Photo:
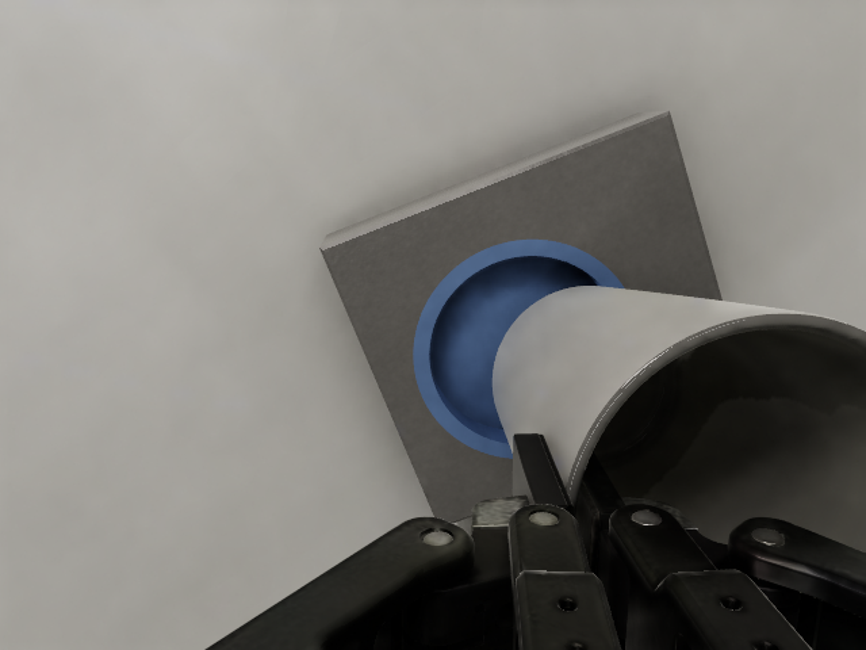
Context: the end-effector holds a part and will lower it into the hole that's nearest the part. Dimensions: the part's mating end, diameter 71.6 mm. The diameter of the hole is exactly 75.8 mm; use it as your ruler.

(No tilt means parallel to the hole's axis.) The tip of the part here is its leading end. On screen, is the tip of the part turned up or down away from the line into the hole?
down

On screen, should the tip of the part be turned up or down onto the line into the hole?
up

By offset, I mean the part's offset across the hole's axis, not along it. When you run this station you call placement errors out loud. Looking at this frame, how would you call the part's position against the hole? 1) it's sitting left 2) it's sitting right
2

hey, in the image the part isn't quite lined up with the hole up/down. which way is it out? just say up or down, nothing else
down

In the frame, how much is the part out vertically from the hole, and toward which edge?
6.3 mm, toward the bottom edge
